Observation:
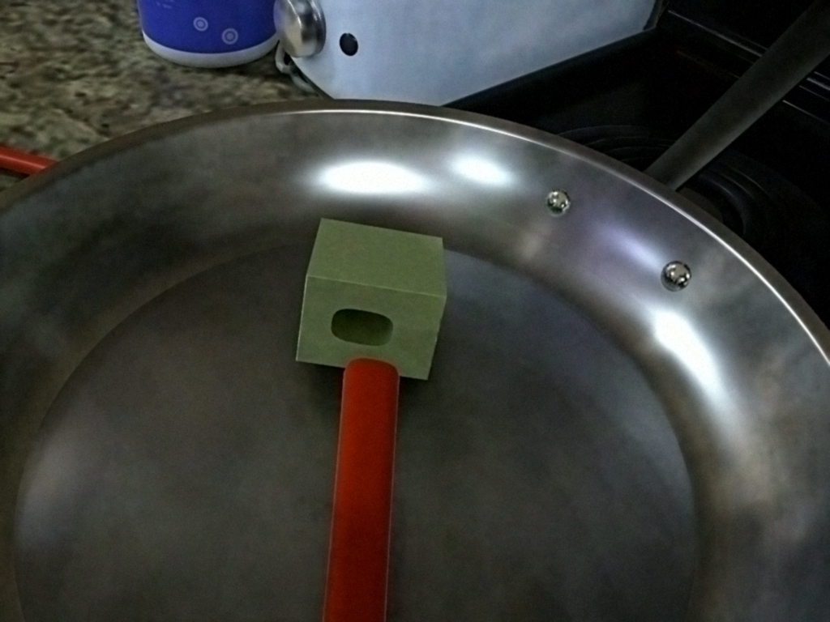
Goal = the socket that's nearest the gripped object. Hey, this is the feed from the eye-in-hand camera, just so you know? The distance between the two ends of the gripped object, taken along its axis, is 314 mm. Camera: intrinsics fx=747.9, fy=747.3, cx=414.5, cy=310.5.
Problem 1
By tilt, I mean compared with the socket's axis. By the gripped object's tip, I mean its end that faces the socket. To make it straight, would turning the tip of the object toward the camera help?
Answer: No

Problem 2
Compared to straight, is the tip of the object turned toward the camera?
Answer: Yes

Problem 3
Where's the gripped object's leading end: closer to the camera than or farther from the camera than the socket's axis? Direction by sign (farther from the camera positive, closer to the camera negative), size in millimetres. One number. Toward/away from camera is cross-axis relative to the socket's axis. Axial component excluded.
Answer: -5

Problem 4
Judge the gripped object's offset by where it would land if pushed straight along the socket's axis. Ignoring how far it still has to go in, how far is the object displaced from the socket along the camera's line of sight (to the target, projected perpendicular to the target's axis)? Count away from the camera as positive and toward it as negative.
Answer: -5 mm

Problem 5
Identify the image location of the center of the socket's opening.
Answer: (362, 327)

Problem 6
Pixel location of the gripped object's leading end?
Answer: (372, 363)

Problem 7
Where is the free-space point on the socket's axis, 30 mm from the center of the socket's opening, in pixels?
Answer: (356, 379)

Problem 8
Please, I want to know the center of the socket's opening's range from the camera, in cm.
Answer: 25.3 cm

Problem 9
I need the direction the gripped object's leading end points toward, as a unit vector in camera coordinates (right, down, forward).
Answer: [0.01, -0.66, 0.76]

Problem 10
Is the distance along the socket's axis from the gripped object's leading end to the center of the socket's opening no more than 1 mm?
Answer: No

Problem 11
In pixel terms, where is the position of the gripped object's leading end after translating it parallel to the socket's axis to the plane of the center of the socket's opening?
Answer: (376, 315)
